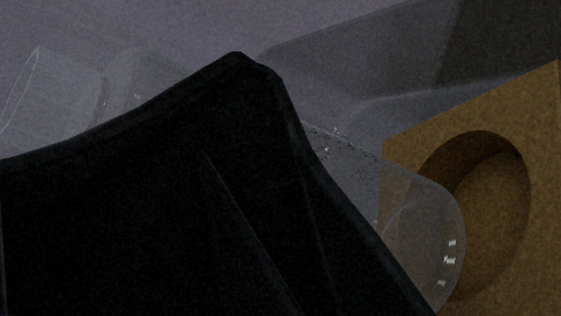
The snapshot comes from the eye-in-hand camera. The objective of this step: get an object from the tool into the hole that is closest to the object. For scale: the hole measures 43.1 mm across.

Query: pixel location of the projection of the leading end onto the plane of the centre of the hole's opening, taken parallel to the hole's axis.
(419,257)

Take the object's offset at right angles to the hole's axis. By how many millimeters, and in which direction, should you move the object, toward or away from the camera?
7.3 mm toward the camera

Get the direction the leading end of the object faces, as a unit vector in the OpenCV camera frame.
[0.84, 0.40, 0.35]

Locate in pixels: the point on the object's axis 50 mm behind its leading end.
(247,186)

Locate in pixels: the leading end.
(413,254)

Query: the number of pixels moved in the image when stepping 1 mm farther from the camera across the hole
2.9

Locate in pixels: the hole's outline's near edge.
(523,236)

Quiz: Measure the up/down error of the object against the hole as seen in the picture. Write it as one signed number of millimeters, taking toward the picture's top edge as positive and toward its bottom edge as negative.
-13.8 mm

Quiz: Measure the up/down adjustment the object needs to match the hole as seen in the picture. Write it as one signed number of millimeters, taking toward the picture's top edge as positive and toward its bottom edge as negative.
+13.8 mm

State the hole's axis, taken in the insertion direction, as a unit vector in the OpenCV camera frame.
[0.85, 0.40, 0.34]

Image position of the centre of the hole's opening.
(458,212)

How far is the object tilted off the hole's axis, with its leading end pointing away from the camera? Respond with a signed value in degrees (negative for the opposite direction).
0.8
